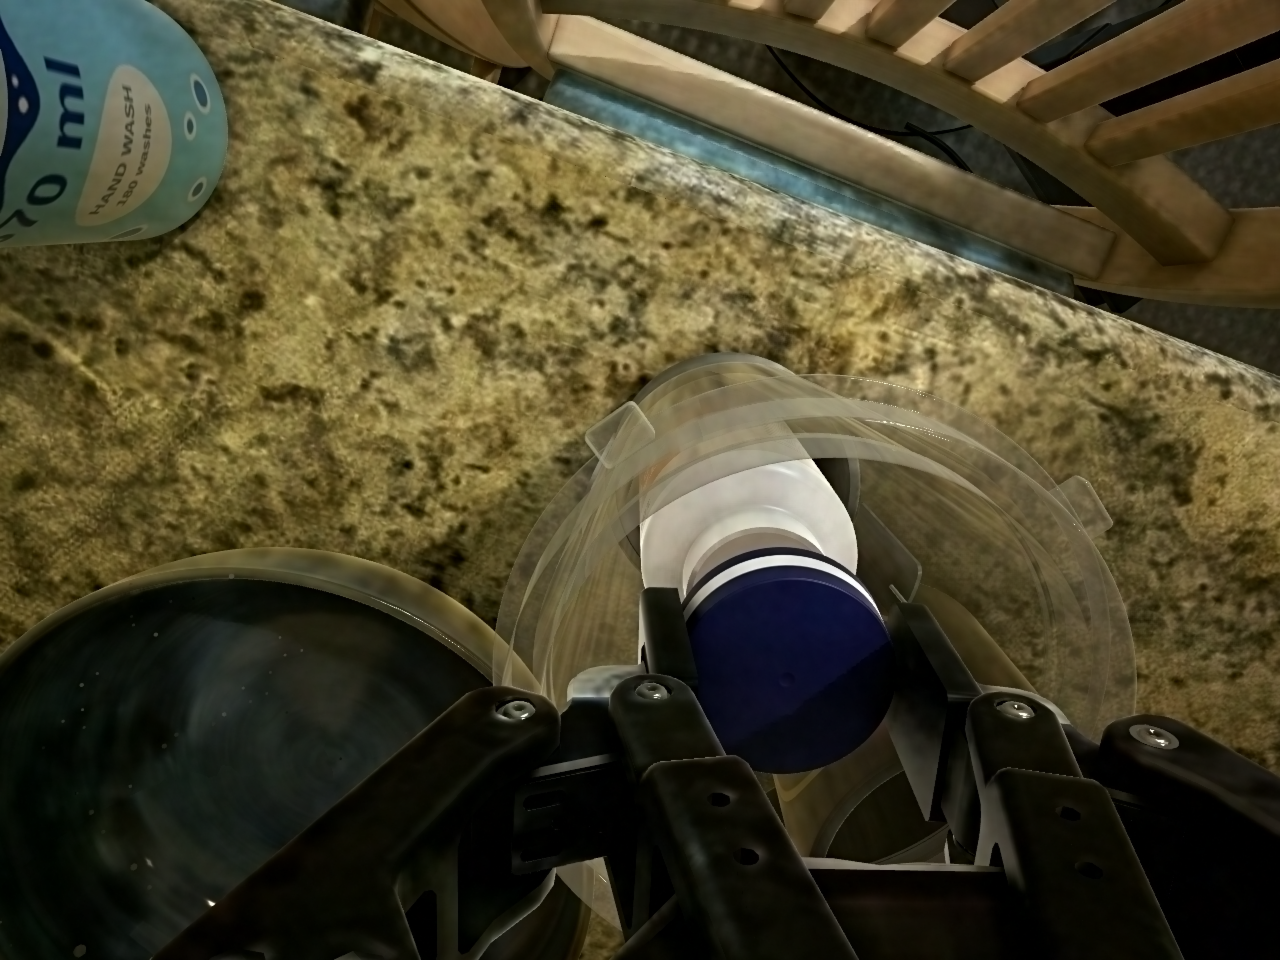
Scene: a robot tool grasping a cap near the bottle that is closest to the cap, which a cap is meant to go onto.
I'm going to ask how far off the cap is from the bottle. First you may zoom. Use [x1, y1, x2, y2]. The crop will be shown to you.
[580, 450, 900, 770]
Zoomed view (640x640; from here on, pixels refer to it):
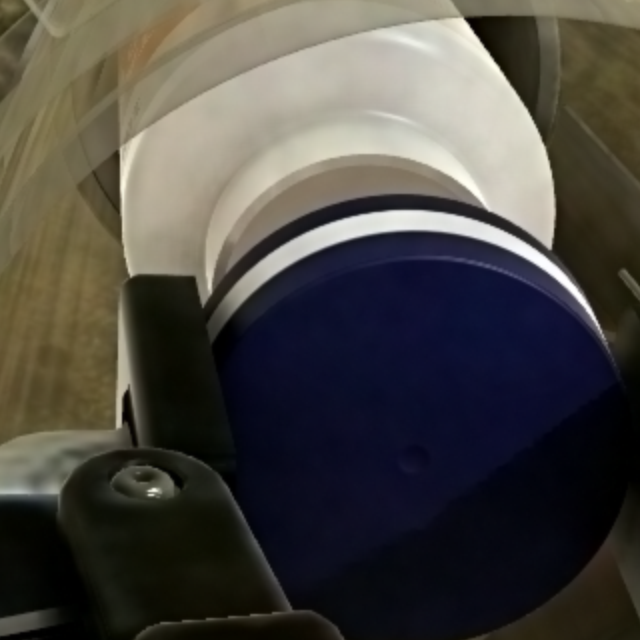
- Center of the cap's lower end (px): [392, 389]
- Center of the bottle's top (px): [362, 297]
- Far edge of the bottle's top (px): [405, 427]
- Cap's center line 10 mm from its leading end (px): [407, 441]
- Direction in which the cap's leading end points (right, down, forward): [0.00, -0.29, 0.96]
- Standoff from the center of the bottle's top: 18 mm
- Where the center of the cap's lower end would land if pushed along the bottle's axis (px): [366, 311]
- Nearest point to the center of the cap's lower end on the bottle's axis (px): [387, 374]
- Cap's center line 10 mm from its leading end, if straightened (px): [408, 440]
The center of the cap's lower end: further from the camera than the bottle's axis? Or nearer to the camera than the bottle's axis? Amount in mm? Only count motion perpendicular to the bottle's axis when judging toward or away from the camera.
2 mm further
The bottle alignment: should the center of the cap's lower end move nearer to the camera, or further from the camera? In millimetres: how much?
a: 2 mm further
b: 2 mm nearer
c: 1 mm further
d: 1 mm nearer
b
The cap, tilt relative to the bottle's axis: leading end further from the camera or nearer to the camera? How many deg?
0.1° nearer
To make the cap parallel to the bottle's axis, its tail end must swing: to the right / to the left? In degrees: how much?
0.5° right
